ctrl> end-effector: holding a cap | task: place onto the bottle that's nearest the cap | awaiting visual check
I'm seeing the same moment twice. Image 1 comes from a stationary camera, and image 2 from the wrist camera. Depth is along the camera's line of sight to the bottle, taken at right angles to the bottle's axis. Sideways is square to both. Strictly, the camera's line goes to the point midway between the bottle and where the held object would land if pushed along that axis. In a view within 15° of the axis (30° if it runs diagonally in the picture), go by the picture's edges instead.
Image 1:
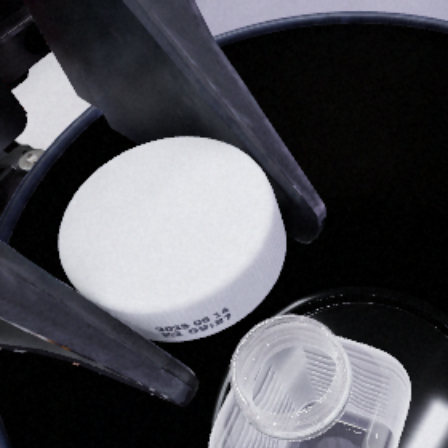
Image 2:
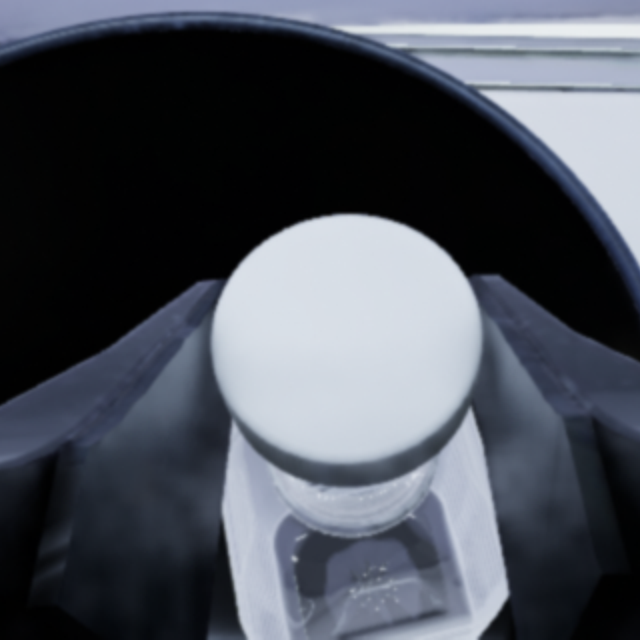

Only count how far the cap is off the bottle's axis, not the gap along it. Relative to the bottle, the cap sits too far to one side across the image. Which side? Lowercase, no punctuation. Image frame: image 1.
left

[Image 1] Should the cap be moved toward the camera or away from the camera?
toward the camera

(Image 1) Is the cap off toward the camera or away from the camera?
away from the camera

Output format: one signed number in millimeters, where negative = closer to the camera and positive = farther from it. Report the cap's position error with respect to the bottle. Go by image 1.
7.4
